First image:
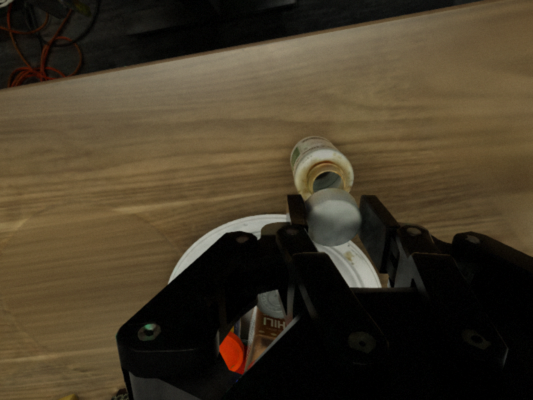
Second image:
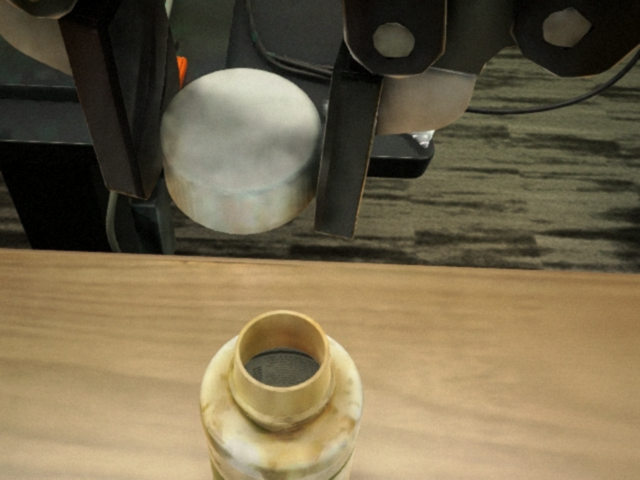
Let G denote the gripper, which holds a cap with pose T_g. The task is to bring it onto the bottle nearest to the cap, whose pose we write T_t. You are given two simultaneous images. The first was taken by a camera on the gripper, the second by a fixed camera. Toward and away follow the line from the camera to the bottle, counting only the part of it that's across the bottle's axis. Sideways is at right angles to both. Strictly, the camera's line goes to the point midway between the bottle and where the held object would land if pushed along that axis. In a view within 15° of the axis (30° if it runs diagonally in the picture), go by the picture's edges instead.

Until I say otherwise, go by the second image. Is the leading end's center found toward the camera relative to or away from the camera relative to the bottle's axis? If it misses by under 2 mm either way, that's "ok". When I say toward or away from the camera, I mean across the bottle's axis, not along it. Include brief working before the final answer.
The second image: leading end at (243, 168), bottle at (282, 348)
The first image: leading end at (329, 212), bottle at (328, 186)
Let g be the gap along the axis, d the offset away from the second image's camera, and s the offset to the right in the second image
s ≈ -6.9 mm
In the second image it looks 31.9 mm out along the axis: 0.54 g + 0.84 d + 0.03 s = 31.9
In the first image it looks 11.3 mm out along the axis: 0.31 g - 0.92 d + 0.26 s = 11.3
Solving: g = 53.5 mm, d = 3.8 mm
Final answer: away

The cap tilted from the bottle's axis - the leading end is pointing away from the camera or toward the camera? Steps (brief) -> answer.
Leading end at (243, 168)
10 mm back along its center line: (241, 133)
If it were straight, that would be at (241, 125)
The difference has a component of 7.7 px toward the camera
At about 3.87 px/mm, that's 7.7 / 3.87 = 2.0 mm
Its rear end leans asin(2.0 / 10) = 12° that way, so its leading end points away from the camera
Final answer: away

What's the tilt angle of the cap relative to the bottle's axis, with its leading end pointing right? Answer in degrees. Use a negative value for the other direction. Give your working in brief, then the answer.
Leading end at (243, 168)
10 mm back along its center line: (241, 133)
If it were straight, that would be at (241, 125)
The difference has a component of 0.0 px right
At about 5.99 px/mm, that's 0.0 / 5.99 = 0.0 mm
Its rear end leans asin(0.0 / 10) = 0° that way
Final answer: 0

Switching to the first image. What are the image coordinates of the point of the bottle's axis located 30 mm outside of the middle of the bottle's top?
(336, 200)

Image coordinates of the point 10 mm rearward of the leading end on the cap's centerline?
(333, 223)

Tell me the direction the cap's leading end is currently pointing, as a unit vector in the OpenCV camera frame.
[-0.02, -0.48, 0.87]

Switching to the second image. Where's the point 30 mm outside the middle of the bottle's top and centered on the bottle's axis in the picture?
(282, 267)

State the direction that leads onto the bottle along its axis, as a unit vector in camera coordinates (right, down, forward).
[-0.04, 0.66, 0.75]

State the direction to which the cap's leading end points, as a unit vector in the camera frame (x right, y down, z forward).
[-0.06, 0.50, 0.87]

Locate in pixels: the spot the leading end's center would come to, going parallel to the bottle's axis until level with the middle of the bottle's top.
(252, 336)

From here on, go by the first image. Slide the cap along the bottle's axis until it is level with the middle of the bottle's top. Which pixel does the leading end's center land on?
(316, 183)

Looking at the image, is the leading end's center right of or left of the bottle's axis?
left
